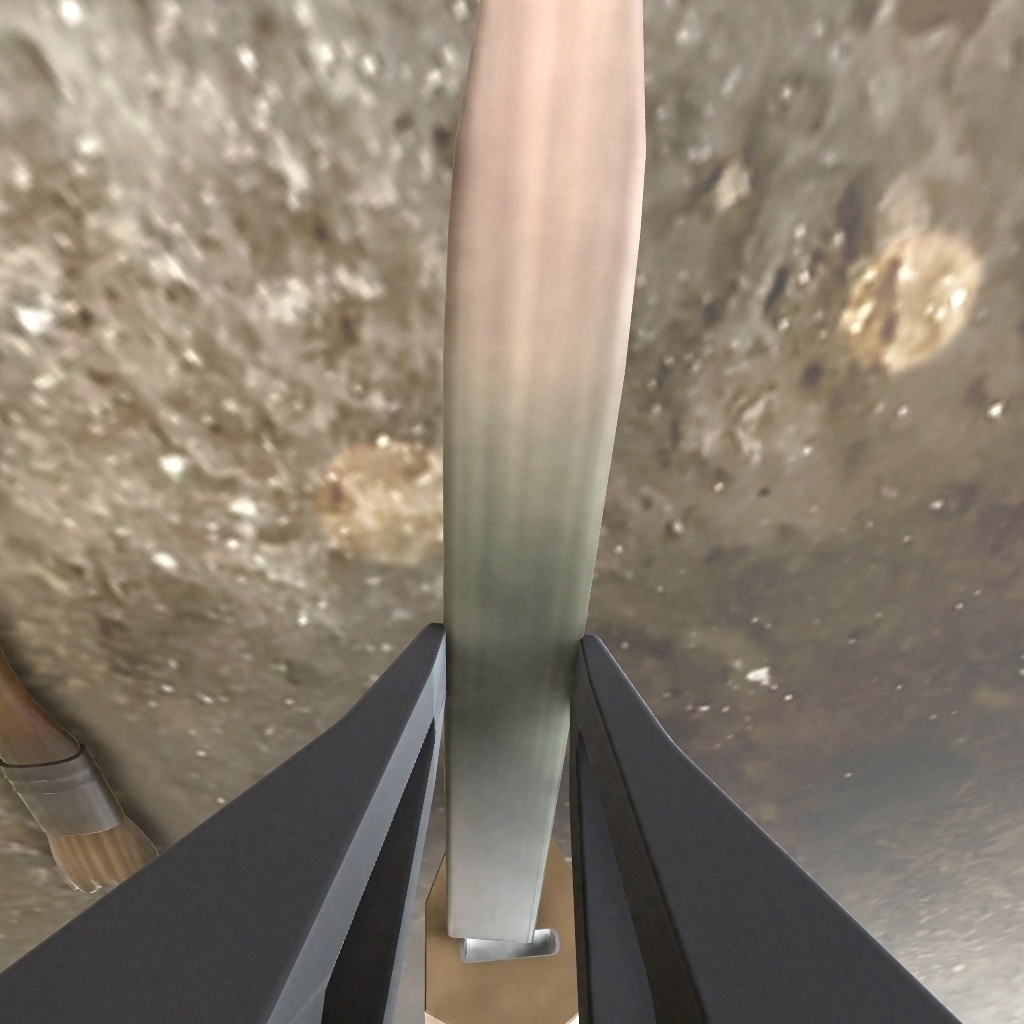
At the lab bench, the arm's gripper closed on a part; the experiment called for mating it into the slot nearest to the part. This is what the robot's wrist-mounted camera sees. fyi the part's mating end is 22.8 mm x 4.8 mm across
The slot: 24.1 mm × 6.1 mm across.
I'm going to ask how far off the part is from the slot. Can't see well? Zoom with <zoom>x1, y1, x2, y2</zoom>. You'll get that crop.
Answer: <zoom>250, 650, 600, 1000</zoom>
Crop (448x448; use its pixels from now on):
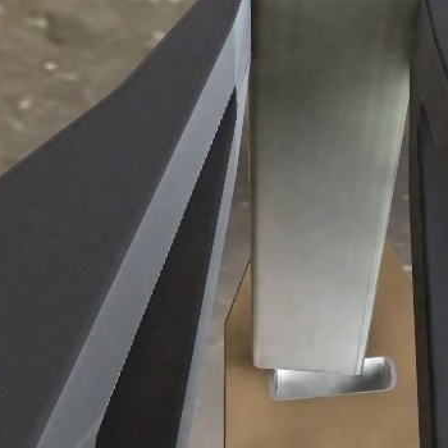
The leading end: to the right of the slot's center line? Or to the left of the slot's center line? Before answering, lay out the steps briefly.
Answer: Leading end at (307, 362), slot at (332, 377)
Gap along the axis ≈ 1.3 mm
Pushed straight in, it lands at (307, 365)
Its miss has a component of 26.3 px to the left
Scale that way ≈ 4.88 px/mm
Offset = 26.3 / 4.88 = 5.4 mm
So: left
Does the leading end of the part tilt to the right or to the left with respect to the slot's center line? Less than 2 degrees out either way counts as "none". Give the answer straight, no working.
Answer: none
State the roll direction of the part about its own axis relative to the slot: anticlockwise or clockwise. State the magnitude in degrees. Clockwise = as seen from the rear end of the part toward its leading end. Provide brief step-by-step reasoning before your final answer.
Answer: Across its leading end, its midline runs from (252, 358) to (362, 367)
Matched to the slot, that would run from (252, 367) to (361, 357)
So it's rolled about 9° clockwise
So: clockwise, 9 degrees
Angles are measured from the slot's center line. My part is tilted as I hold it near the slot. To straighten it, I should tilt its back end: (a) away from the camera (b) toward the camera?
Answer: a
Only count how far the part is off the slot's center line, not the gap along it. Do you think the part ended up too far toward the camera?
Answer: No
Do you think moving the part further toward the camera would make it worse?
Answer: No
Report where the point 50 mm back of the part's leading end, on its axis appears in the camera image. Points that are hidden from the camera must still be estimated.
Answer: (316, 238)
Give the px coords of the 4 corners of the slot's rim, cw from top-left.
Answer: (272, 366), (388, 356), (393, 388), (274, 399)
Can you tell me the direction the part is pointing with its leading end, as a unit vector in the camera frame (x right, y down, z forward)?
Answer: [-0.05, 0.80, 0.60]
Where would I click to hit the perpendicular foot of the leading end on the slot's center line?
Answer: (333, 374)
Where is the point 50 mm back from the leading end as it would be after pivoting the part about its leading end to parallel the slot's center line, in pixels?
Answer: (315, 220)
